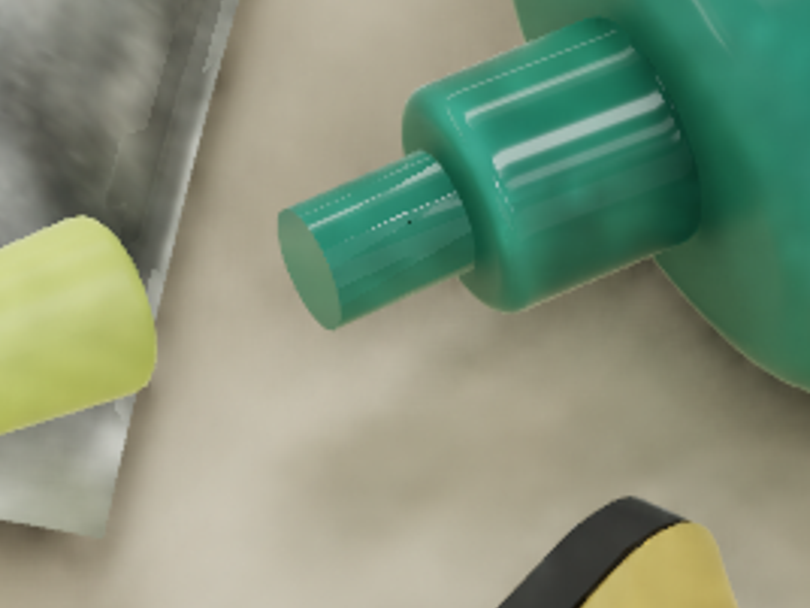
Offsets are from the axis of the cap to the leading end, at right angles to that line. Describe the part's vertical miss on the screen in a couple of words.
Too far down

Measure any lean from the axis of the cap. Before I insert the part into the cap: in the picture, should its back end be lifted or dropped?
Dropped

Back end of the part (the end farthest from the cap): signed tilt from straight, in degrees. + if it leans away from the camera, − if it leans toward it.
-5°

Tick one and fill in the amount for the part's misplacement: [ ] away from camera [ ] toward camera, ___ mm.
Away from camera, 3 mm

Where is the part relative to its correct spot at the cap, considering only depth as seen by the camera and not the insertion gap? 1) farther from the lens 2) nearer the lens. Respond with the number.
1

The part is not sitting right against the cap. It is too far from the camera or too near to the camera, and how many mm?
Too far from the camera, by 3 mm.
